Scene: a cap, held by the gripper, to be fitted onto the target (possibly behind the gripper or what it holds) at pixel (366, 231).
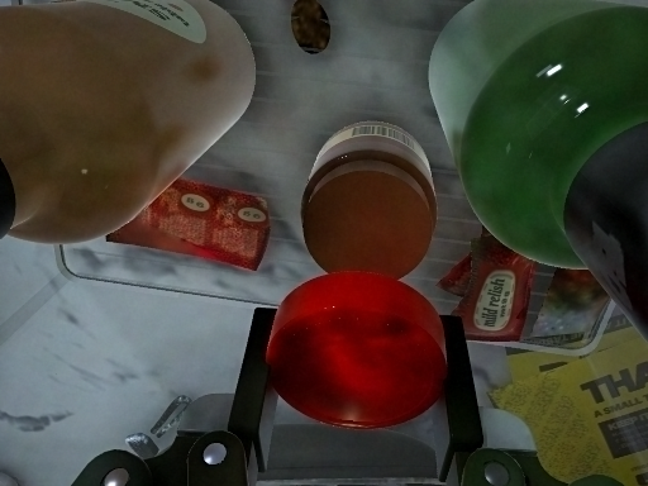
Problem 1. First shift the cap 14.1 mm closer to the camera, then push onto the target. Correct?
No. Tilt the cap's rear end 7.6° closer to the camera, pivoting on its leading end. Then make that move, and push it straight on.
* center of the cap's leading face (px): [357, 337]
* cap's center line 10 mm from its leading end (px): [355, 366]
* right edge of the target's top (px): [431, 237]
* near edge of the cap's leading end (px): [363, 270]
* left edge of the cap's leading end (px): [273, 328]
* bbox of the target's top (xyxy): [303, 170, 432, 286]
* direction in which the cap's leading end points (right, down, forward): [0.11, -0.57, 0.81]
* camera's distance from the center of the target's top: 15.9 cm
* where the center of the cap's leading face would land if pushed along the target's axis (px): [363, 271]
